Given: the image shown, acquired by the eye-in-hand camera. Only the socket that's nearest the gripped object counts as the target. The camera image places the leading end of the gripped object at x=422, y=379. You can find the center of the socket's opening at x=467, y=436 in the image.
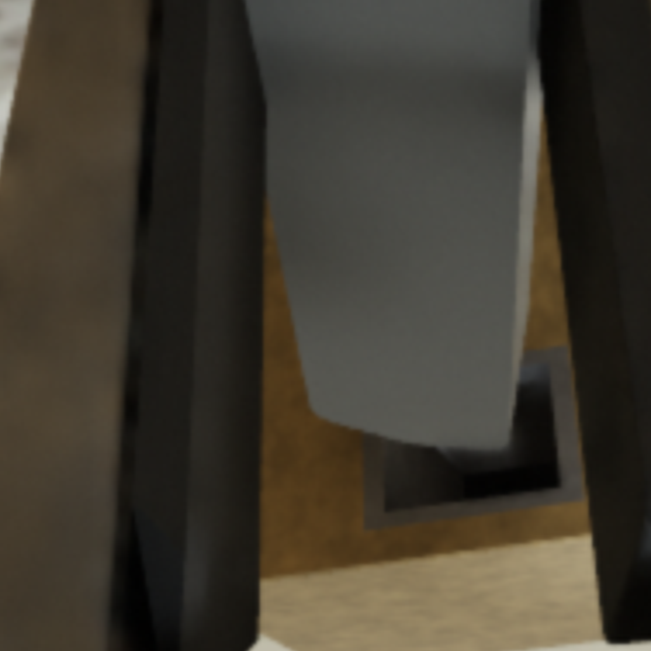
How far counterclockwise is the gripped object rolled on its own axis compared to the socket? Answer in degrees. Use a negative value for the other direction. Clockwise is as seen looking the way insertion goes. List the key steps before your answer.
Across its leading end, its midline runs from x=370, y=370 to x=474, y=388
Matched to the socket, that would run from x=369, y=382 to x=475, y=375
So it's rolled about 13° clockwise
=> -13
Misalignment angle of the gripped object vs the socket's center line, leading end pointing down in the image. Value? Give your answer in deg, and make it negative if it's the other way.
+1
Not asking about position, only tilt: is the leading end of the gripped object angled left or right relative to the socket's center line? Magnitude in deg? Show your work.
Leading end at x=422, y=379
50 mm back along its center line: x=408, y=122
If it were straight, that would be at x=220, y=145
The difference has a component of 179.8 px right
At about 13.99 px/mm, that's 179.8 / 13.99 = 12.9 mm
Its tail end leans asin(12.9 / 50) = 15° that way, so its leading end points left
=> Left, 15 degrees
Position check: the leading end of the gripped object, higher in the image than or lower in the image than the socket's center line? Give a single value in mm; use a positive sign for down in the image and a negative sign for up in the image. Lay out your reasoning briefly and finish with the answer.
Leading end at x=422, y=379, socket at x=467, y=436
Gap along the axis ≈ 23.3 mm
Pushed straight in, it lands at x=483, y=449
Its miss has a component of 14.5 px down in the image
Scale that way ≈ 9.68 px/mm
Offset = 14.5 / 9.68 = 1.5 mm
=> +1.5
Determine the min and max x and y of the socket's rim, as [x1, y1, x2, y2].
[381, 362, 560, 512]
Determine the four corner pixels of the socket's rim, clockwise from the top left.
x=381, y=388, x=548, y=362, x=560, y=487, x=384, y=512
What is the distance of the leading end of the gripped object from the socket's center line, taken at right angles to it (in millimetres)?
2.2 mm
